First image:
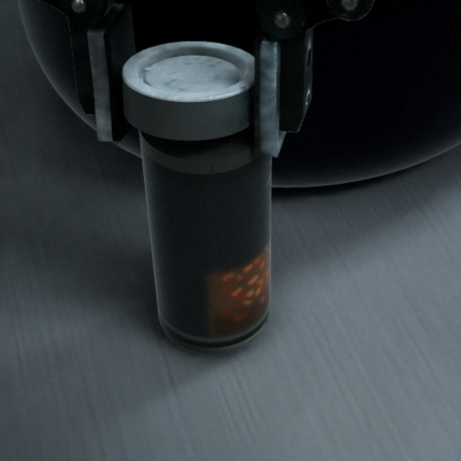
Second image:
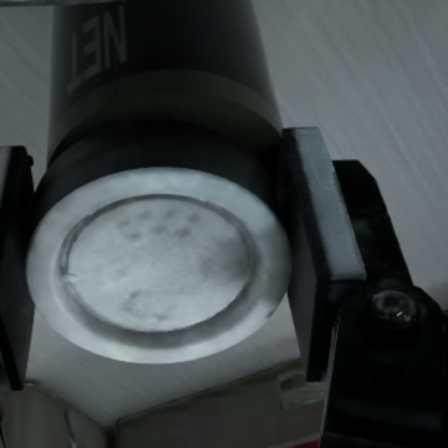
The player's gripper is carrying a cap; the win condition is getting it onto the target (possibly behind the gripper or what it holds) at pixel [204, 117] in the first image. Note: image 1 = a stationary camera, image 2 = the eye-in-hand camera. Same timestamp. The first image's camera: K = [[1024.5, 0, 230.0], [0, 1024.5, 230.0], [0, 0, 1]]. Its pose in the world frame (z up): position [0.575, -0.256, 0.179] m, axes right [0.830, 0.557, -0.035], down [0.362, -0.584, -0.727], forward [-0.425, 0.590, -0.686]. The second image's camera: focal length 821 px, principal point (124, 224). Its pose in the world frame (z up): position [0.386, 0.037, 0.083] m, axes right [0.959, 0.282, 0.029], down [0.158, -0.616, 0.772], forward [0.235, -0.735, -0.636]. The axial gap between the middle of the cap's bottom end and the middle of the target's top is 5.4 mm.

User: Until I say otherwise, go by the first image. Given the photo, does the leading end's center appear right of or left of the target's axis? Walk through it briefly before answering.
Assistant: Leading end at (192, 108), target at (204, 117)
Gap along the axis ≈ 5.4 mm
Pushed straight on, it lands at (193, 122)
Its miss has a component of 11.9 px left
Scale that way ≈ 3.31 px/mm
Offset = 11.9 / 3.31 = 3.6 mm
=> Left

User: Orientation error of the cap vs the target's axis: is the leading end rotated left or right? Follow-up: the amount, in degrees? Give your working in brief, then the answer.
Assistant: Leading end at (192, 108)
10 mm back along its center line: (191, 77)
If it were straight, that would be at (190, 80)
The difference has a component of 1.5 px right
At about 3.43 px/mm, that's 1.5 / 3.43 = 0.4 mm
Its tail end leans asin(0.4 / 10) = 2° that way, so its leading end points left
=> 2 deg left

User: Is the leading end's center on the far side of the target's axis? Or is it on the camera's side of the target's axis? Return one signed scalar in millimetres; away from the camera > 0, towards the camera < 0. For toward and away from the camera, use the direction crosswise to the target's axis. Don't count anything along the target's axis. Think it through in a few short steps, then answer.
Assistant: The first image: leading end at (192, 108), target at (204, 117)
The second image: leading end at (154, 223), target at (168, 185)
Let g be the gap along the axis, d the offset away from the first image's camera, and s the offset to the right in the first image
s ≈ -3.6 mm
In the first image it looks 3.0 mm out along the axis: 0.8 g + 0.6 d = 3.0
In the second image it looks 6.1 mm out along the axis: 0.74 g - 0.64 d - 0.18 s = 6.1
Solving: g = 5.4 mm, d = -2.2 mm
=> -2.2

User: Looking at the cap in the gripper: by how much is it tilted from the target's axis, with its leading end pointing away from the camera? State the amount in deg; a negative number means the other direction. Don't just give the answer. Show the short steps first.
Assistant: Leading end at (192, 108)
10 mm back along its center line: (191, 77)
If it were straight, that would be at (190, 80)
The difference has a component of 3.5 px away from the camera
At about 1.98 px/mm, that's 3.5 / 1.98 = 1.8 mm
Its tail end leans asin(1.8 / 10) = 10° that way, so its leading end points towards the camera
=> -10

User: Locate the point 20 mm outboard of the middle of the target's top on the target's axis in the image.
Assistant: (201, 62)

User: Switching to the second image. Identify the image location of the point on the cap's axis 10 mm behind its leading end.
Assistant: (156, 265)

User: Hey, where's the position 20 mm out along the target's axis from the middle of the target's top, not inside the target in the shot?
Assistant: (177, 284)

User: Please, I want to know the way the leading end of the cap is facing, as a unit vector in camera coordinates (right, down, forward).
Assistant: [-0.01, -0.65, 0.76]

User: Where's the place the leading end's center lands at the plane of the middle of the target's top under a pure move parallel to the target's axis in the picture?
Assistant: (153, 199)

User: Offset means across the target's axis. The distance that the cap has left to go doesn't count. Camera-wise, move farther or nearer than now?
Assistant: Nearer

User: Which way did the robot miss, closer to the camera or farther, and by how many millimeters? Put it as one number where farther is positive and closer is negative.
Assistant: +3.1 mm
